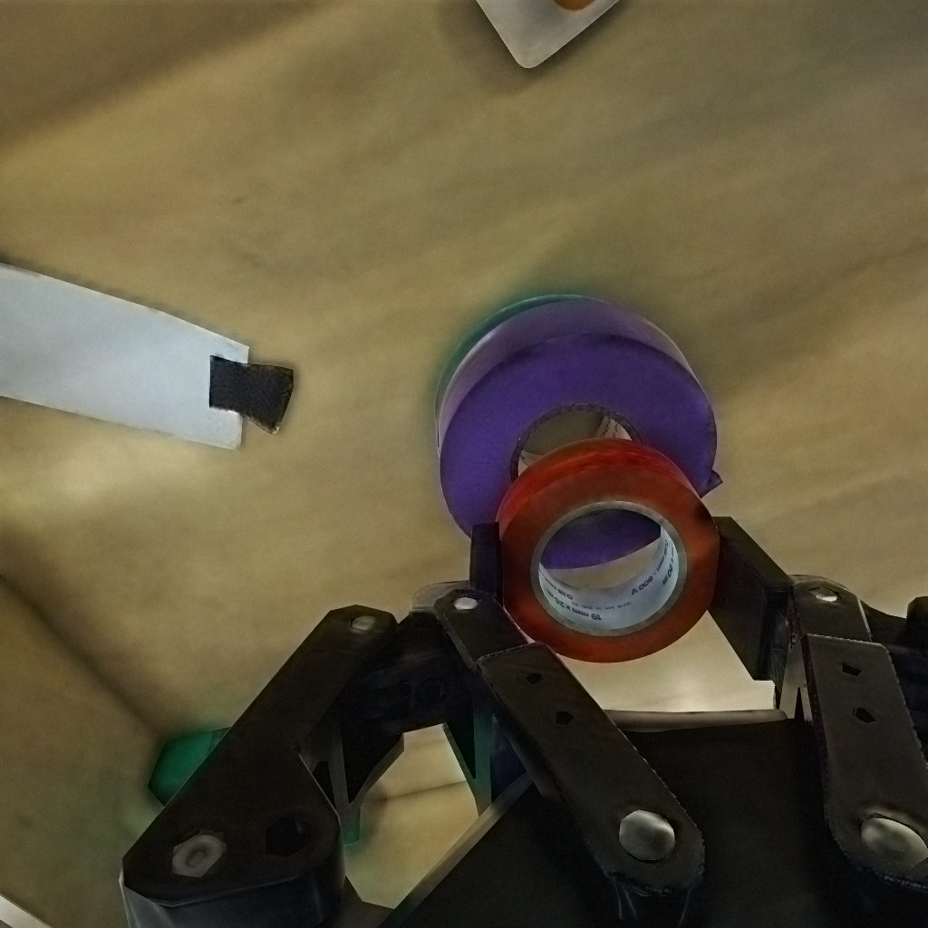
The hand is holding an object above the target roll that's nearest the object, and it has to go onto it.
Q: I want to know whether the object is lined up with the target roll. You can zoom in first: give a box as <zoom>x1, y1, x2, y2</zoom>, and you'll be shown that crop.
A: <zoom>290, 140, 850, 700</zoom>
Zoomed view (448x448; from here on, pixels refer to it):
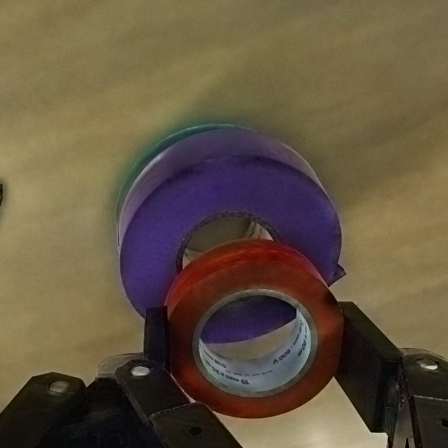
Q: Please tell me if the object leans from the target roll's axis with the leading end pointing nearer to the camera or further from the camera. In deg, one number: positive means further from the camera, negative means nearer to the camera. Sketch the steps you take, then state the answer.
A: Leading end at (245, 315)
10 mm back along its center line: (250, 329)
If it were straight, that would be at (251, 335)
The difference has a component of 5.7 px nearer to the camera
At about 2.47 px/mm, that's 5.7 / 2.47 = 2.3 mm
Its rear end leans asin(2.3 / 10) = 13° that way, so its leading end points further from the camera
Answer: 13
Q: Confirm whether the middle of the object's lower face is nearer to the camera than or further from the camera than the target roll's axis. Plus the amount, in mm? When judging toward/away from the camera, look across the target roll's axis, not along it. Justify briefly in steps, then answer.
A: Leading end at (245, 315), target roll at (229, 261)
Gap along the axis ≈ 9.0 mm
Pushed straight on, it lands at (239, 298)
Its miss has a component of 39.1 px further from the camera
Scale that way ≈ 2.45 px/mm
Offset = 39.1 / 2.45 = 16.0 mm
Answer: further, 16.0 mm
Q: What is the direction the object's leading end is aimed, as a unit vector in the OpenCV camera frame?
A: [0.03, -0.33, 0.94]
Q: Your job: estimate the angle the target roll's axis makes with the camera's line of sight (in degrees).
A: 34°
